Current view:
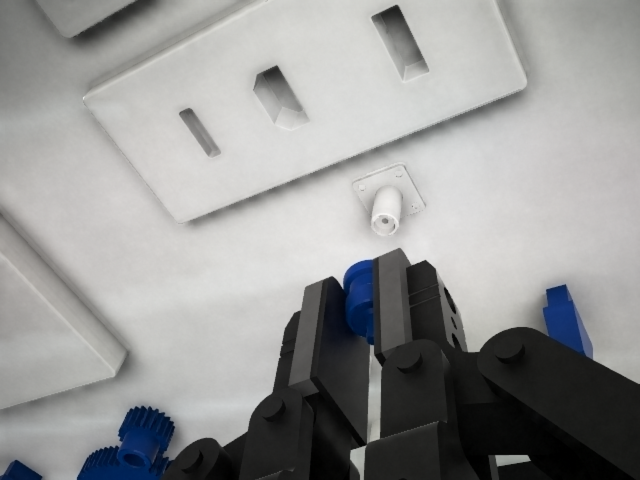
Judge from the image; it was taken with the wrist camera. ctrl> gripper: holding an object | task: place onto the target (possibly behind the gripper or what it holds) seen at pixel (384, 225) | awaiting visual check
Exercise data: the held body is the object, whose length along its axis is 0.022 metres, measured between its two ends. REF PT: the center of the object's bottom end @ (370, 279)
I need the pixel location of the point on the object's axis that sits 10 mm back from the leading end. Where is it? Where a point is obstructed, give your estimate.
(372, 306)
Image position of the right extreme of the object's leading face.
(398, 281)
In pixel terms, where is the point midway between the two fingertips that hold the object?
(371, 311)
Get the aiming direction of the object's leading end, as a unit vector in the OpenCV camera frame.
[0.02, -0.60, 0.80]
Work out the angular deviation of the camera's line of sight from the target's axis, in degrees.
36.7 degrees
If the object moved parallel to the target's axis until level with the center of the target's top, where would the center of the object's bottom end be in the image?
(382, 213)
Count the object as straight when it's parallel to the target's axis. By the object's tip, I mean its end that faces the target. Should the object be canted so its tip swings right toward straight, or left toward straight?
Right
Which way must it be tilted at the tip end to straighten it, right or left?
right
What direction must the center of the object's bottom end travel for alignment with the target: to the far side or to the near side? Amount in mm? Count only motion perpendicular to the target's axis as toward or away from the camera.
Far side, 4 mm
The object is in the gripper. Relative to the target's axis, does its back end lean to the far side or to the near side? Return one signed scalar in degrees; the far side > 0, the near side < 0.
-1.4
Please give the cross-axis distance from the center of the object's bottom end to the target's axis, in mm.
4 mm
